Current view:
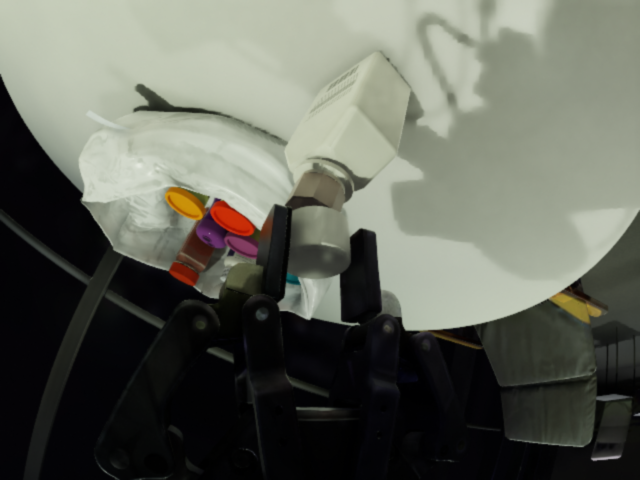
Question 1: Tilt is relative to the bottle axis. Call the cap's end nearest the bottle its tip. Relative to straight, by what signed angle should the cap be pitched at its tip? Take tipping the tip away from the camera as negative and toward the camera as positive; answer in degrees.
+9°
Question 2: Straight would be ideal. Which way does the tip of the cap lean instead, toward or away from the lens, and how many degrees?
Away from the lens, 9°
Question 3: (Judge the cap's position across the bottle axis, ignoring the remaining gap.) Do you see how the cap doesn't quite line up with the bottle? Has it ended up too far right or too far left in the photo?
It's ended up too far right.
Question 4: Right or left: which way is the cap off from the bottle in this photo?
It's off to the right.
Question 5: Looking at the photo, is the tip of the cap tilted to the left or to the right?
To the left.
